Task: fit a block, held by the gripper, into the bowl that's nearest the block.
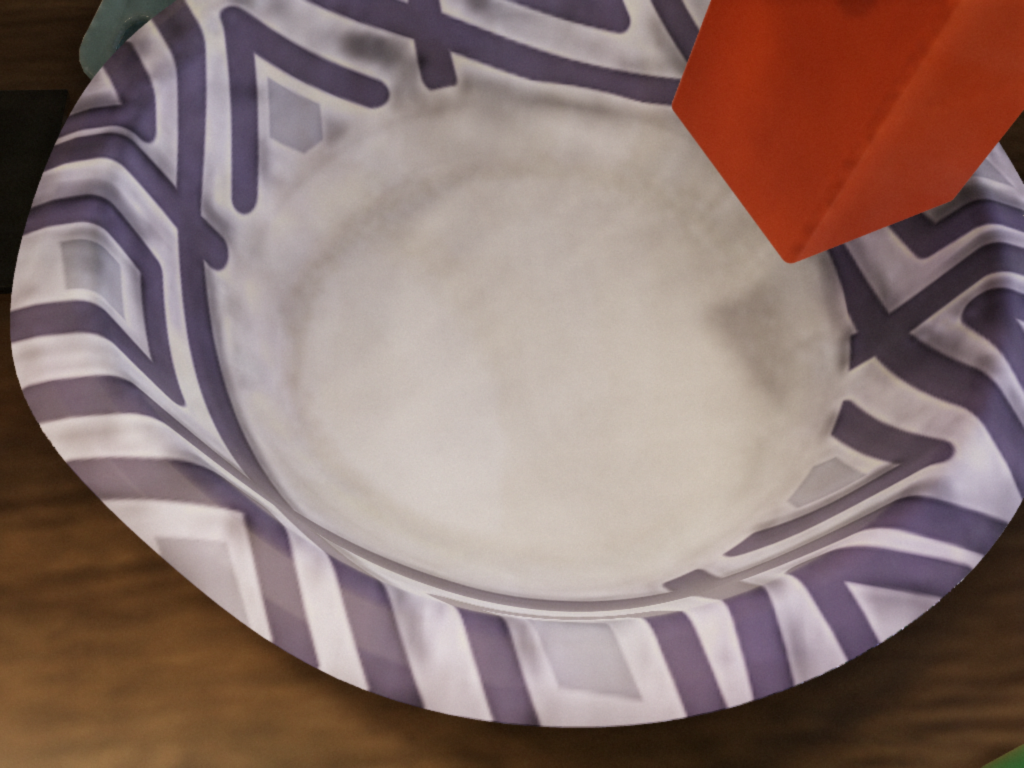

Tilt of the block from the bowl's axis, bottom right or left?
left

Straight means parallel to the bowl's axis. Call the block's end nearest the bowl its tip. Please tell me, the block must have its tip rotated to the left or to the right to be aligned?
To the right.

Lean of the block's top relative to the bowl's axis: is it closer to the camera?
yes

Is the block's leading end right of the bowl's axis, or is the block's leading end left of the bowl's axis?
right

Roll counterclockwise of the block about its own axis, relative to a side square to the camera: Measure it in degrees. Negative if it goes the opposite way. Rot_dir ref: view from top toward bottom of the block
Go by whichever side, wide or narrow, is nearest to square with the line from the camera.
-32
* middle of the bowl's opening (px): (555, 200)
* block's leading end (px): (809, 155)
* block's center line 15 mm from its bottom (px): (854, 75)
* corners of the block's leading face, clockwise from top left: (666, 107), (830, 55), (954, 203), (785, 270)
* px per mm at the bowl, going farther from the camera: 5.1
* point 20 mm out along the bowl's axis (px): (569, 96)
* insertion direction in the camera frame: [-0.06, 0.54, 0.84]
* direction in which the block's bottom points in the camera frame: [-0.14, 0.48, 0.87]

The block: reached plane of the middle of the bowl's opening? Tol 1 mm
no
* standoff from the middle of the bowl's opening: 1.28 cm
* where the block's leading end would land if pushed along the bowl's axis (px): (784, 217)
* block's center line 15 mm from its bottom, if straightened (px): (844, 69)
